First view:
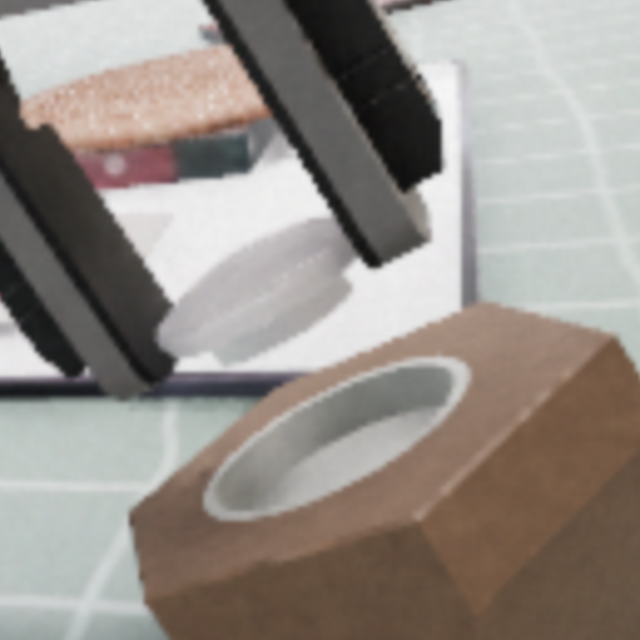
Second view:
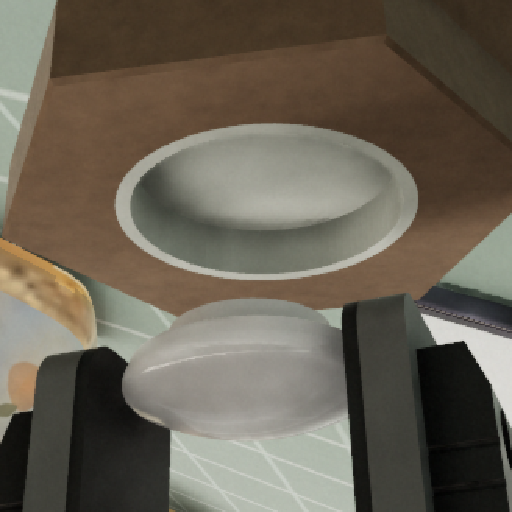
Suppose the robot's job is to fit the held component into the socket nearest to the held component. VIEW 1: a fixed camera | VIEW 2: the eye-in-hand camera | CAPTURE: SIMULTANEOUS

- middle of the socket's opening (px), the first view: (327, 436)
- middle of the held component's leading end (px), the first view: (284, 325)
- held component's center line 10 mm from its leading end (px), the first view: (243, 261)
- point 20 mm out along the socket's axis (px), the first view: (247, 311)
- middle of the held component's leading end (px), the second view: (249, 333)
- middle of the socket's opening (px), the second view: (266, 211)
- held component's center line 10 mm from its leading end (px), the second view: (251, 413)
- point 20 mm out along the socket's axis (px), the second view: (270, 359)
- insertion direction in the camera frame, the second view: [-0.02, -0.86, 0.51]
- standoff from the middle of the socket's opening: 15.9 mm
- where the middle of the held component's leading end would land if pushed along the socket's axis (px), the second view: (248, 218)
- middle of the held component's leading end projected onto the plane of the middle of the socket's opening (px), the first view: (347, 425)
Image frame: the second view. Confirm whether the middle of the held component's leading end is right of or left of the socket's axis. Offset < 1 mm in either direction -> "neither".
left
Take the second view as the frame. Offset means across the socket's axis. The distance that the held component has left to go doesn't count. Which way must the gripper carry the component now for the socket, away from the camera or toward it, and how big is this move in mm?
Toward the camera, 1.6 mm.
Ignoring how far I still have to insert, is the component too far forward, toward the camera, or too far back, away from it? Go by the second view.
It's too far back.
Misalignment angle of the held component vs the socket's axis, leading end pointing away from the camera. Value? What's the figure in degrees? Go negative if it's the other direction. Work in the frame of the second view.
-1
